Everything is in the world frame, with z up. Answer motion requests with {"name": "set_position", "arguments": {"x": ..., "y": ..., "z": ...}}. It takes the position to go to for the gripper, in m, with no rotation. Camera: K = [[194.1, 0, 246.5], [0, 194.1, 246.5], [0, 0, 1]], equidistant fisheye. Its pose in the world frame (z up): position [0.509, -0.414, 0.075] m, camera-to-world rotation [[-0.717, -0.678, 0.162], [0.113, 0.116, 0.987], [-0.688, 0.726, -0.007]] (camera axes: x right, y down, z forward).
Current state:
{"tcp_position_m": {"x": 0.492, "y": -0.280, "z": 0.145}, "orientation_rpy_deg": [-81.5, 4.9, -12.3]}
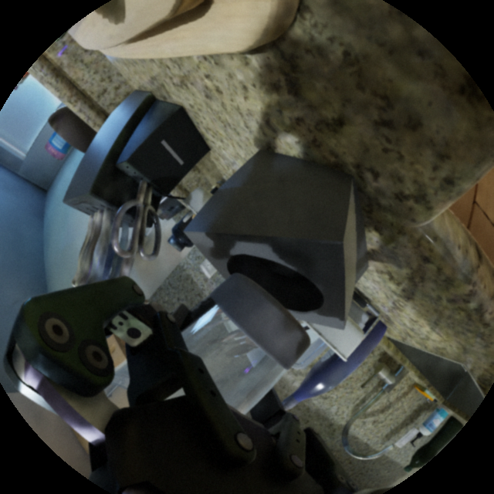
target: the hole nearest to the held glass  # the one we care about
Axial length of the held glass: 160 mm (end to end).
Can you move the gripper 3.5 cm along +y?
{"name": "set_position", "arguments": {"x": 0.492, "y": -0.245, "z": 0.145}}
